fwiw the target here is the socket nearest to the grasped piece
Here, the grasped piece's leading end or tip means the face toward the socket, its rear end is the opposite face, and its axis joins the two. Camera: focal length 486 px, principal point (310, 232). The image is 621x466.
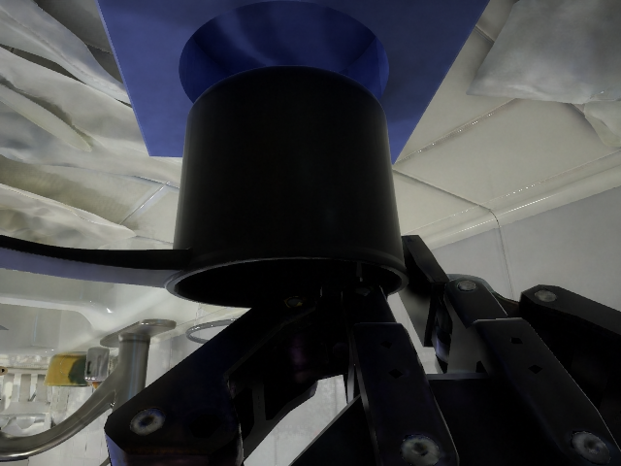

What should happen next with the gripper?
Move the grasped piece 6.6 mm to the near side. Then slide it straight in.
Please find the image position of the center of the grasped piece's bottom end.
(286, 122)
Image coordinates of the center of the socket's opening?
(285, 83)
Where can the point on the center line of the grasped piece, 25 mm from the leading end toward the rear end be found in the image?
(288, 185)
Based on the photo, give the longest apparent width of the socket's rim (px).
210
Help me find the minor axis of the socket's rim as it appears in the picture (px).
137
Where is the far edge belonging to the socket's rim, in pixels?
(286, 139)
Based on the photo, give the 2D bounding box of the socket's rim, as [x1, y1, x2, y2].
[178, 0, 388, 138]
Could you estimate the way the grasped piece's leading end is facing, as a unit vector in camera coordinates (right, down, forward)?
[-0.05, -0.94, 0.33]
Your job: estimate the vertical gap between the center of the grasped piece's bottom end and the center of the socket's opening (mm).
11.8
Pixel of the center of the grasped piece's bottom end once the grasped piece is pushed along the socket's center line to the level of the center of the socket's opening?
(286, 95)
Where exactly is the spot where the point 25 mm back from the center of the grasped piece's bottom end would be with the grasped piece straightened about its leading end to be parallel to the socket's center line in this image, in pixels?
(287, 184)
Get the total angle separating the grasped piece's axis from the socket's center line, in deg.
2
